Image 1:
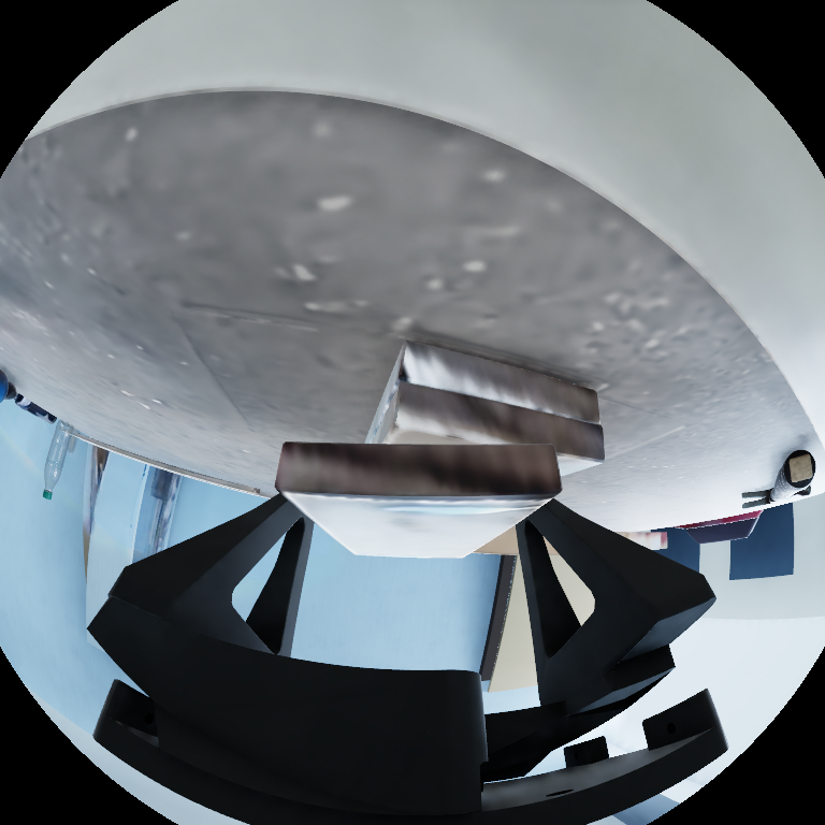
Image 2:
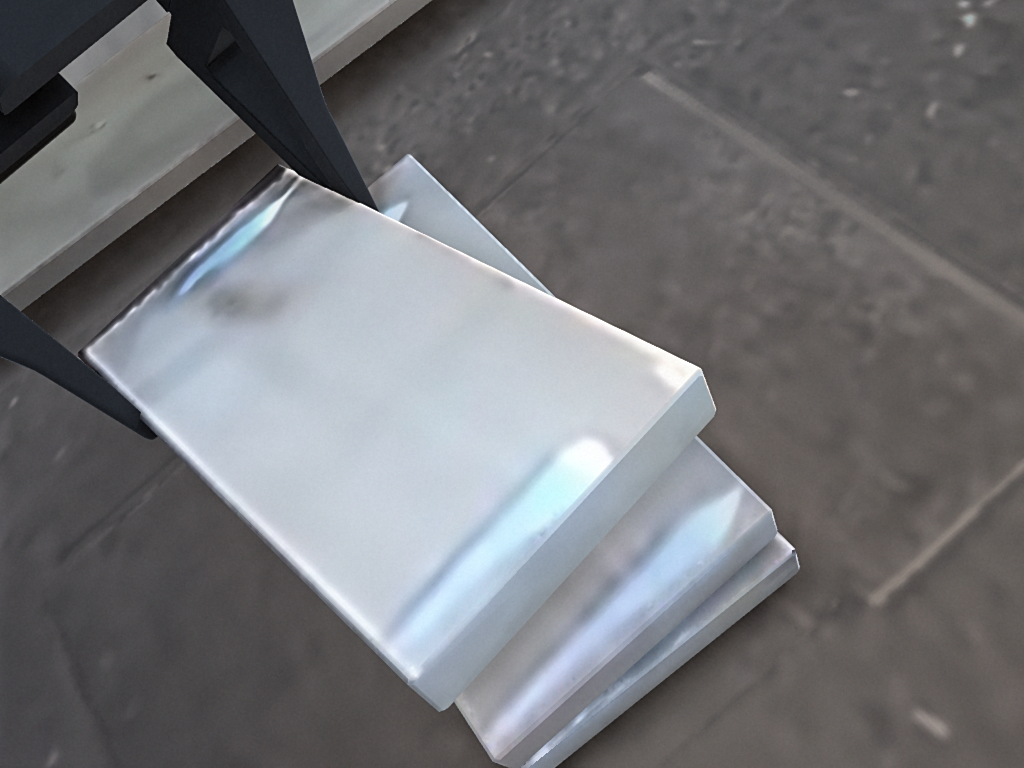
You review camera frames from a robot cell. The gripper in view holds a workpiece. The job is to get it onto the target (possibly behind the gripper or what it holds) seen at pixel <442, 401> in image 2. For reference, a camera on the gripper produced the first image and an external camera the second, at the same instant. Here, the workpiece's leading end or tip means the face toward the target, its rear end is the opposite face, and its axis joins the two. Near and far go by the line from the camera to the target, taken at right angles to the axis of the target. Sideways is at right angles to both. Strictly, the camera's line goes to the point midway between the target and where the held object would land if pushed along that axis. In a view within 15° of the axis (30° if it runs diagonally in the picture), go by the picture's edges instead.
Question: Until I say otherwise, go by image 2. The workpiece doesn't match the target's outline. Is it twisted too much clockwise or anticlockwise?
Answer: anticlockwise
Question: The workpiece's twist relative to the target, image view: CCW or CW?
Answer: CCW
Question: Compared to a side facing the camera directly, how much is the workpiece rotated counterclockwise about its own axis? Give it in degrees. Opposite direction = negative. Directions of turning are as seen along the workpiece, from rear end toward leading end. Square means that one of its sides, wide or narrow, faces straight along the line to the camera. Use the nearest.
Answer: 10
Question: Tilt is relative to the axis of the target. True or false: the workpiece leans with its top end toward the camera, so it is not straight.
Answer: False
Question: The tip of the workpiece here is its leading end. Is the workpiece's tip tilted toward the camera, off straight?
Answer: Yes.
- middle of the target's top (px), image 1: [440, 483]
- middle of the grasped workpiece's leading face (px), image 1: [412, 511]
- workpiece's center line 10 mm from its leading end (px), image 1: [411, 532]
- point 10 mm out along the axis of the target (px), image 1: [438, 502]
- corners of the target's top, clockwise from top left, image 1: [388, 422], [606, 463], [458, 504], [356, 488]
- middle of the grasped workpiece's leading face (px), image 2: [358, 394]
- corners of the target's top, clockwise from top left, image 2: [200, 320], [409, 150], [780, 515], [492, 763]
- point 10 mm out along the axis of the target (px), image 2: [427, 383]
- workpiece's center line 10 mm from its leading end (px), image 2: [337, 368]
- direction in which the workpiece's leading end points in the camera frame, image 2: [0.36, 0.59, 0.72]
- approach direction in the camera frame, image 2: [0.32, 0.45, 0.84]
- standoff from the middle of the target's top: 17.2 mm
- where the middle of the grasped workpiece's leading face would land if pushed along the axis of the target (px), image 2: [389, 424]
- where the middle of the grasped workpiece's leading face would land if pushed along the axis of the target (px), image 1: [416, 477]
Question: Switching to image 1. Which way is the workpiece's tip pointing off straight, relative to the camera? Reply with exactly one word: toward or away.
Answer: away
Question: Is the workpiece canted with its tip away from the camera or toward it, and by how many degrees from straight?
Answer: Tip away from the camera, 9°
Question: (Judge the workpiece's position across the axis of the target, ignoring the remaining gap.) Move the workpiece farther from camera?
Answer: Yes
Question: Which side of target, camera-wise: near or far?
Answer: Near.
